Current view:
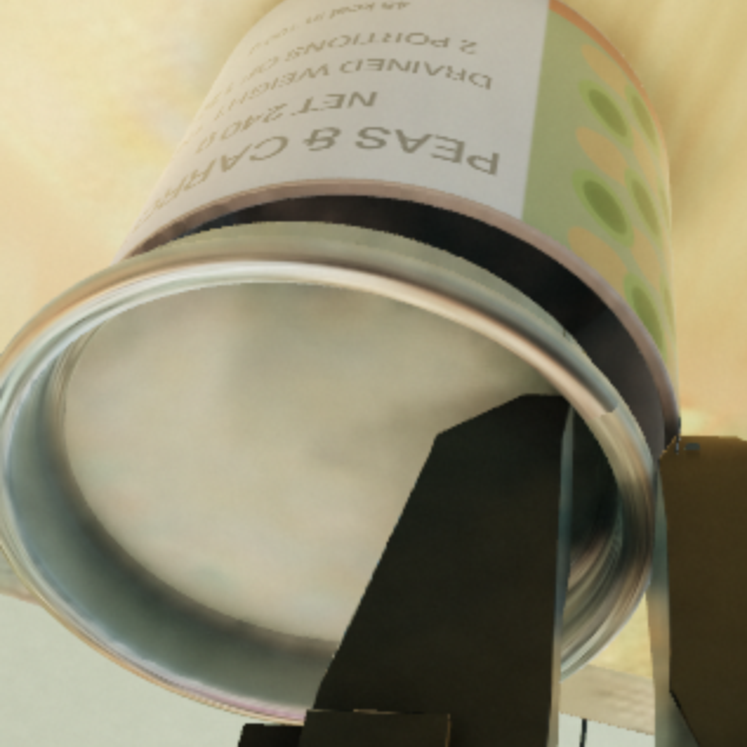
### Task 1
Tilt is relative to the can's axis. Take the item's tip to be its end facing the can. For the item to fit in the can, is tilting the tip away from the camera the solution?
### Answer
Yes
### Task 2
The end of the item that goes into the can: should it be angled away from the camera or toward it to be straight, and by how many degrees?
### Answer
Away from the camera, 3°
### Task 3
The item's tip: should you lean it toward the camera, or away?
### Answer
away
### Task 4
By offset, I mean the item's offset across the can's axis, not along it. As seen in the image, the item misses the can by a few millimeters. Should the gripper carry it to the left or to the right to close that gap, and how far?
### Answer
To the right, 3.5 mm
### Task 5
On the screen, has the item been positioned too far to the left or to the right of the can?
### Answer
It has been positioned too far to the left.
